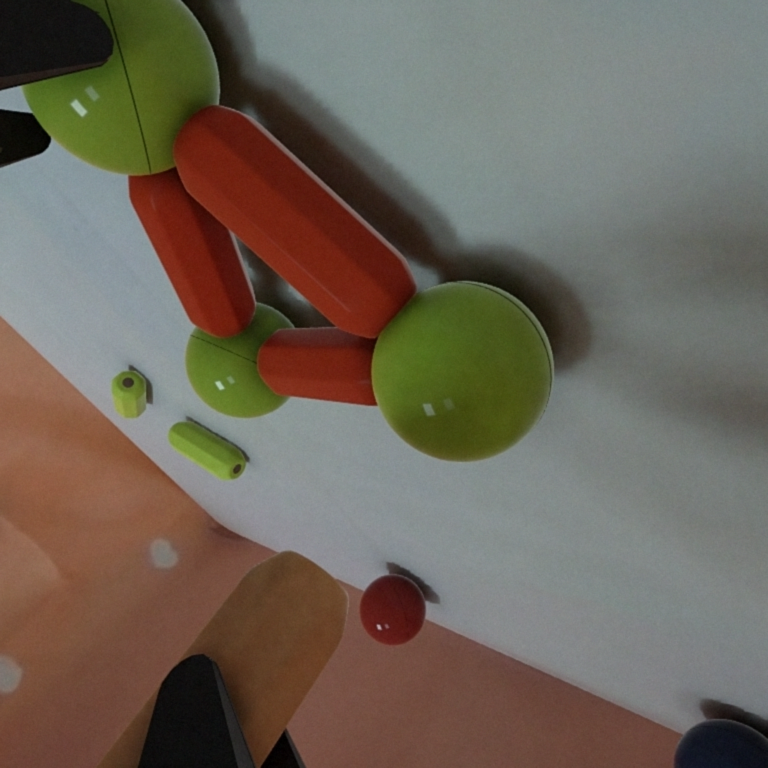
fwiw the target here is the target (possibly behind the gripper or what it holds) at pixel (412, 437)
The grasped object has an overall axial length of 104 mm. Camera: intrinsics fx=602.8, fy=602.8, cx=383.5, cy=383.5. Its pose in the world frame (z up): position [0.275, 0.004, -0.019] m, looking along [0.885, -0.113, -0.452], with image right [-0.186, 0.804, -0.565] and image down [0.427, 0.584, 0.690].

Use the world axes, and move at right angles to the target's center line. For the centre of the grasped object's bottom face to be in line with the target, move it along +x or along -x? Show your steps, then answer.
Move right ≈ -0.3 mm, along [0.02, 1.00, 0.00]
Move farther from the camera ≈ -1.6 mm, along [1.00, -0.02, 0.00]
x: -0.3 × 0.02 + -1.6 × 1.0 = -1.6 mm
So: -x
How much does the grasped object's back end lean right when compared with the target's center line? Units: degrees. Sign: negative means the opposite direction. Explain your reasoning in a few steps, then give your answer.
Leading end at (404, 450)
30 mm back along its center line: (304, 592)
If it were straight, that would be at (300, 590)
The difference has a component of 4.4 px right
At about 6.36 px/mm, that's 4.4 / 6.36 = 0.7 mm
Its back end leans asin(0.7 / 30) = 1° that way, so its leading end points left
So: 1
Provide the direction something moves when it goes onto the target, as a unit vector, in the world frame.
[0.00, 0.00, -1.00]
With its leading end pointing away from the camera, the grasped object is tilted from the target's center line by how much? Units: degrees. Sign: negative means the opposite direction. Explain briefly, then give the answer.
If it were straight, the grasped object would be seen about 67° from end-on
It's seen about 66° from end-on
Its back end leans 67 - 66 = 1° closer to the camera, so its leading end points farther from the camera
So: 1
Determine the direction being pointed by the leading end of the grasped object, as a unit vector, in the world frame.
[0.02, -0.02, -1.00]
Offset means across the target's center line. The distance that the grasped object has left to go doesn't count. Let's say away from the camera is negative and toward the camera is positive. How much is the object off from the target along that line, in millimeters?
-1.6 mm
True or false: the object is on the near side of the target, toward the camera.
False
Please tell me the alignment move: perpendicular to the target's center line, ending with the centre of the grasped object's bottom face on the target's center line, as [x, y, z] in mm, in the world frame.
[-1.6, -0.3, 0.0]
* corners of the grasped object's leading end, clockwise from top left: (367, 393), (470, 464), (436, 499), (350, 438)
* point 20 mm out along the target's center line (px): (346, 525)
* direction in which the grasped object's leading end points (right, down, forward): [0.54, -0.69, 0.48]
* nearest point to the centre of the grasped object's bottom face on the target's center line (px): (405, 446)
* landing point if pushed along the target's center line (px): (411, 441)
